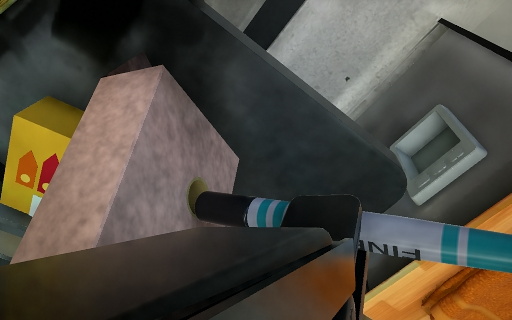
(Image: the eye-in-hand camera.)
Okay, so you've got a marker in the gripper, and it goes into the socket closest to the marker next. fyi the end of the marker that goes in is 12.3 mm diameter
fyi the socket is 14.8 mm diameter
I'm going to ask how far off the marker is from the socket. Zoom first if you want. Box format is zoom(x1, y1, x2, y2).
zoom(120, 90, 320, 290)
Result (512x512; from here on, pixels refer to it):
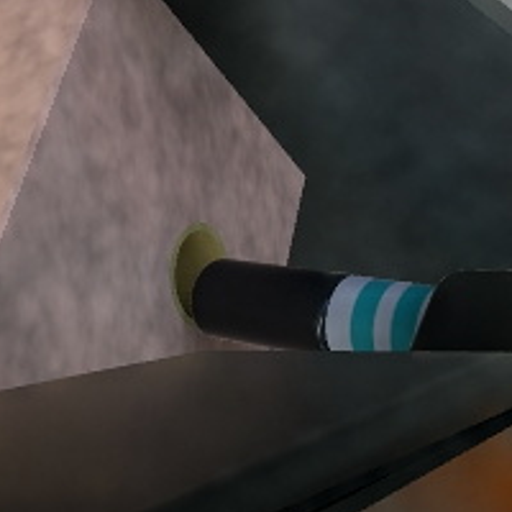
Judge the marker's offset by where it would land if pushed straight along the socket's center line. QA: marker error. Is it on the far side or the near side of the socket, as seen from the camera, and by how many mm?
Near side, 5 mm
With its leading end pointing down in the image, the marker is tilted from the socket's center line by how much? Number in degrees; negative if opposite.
-7
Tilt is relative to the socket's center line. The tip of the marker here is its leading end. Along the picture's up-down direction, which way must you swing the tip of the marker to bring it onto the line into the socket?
Downward
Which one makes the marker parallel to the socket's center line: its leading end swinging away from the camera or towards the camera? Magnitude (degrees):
9° towards
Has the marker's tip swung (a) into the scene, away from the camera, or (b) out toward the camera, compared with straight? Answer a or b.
a
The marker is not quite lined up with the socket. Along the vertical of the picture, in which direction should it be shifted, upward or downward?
Upward
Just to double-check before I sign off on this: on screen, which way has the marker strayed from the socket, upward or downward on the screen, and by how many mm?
Downward, 3 mm
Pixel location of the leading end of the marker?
(212, 296)
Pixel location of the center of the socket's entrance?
(201, 275)
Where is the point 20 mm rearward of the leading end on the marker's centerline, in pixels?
(316, 312)
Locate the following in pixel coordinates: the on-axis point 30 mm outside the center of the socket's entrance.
(370, 270)
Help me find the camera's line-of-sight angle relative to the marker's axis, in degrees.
48
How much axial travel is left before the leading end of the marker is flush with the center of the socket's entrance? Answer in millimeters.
5 mm
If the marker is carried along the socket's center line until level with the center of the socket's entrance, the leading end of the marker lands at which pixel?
(185, 297)
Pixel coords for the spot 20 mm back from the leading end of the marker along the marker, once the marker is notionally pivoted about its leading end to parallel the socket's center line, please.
(328, 294)
